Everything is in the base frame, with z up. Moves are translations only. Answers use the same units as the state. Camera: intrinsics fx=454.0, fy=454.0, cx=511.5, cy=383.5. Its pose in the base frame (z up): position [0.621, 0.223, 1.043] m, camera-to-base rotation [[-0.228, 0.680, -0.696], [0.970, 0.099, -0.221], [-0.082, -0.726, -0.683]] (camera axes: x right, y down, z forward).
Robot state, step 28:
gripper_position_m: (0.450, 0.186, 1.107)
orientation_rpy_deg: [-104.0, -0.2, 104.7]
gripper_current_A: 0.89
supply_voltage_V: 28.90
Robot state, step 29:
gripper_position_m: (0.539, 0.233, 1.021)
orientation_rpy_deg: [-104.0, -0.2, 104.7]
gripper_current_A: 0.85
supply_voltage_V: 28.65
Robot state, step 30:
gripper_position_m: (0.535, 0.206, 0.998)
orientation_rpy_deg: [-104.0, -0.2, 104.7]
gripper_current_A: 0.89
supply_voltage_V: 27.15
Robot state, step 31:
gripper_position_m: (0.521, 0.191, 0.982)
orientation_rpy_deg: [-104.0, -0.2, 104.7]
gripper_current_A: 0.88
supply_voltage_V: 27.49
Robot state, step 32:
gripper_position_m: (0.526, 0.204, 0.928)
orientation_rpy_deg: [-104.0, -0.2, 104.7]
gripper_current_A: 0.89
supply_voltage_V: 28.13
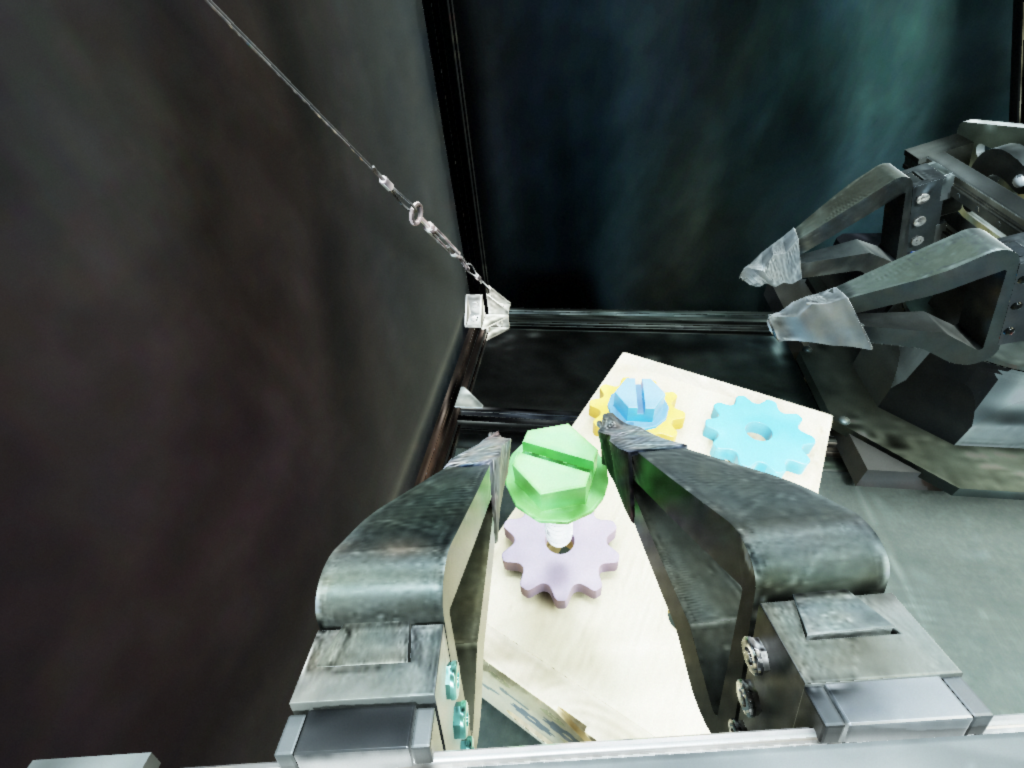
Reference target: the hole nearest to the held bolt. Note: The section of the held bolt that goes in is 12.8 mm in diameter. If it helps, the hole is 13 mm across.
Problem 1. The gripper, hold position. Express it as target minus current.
(0.000, 0.000, 0.000)
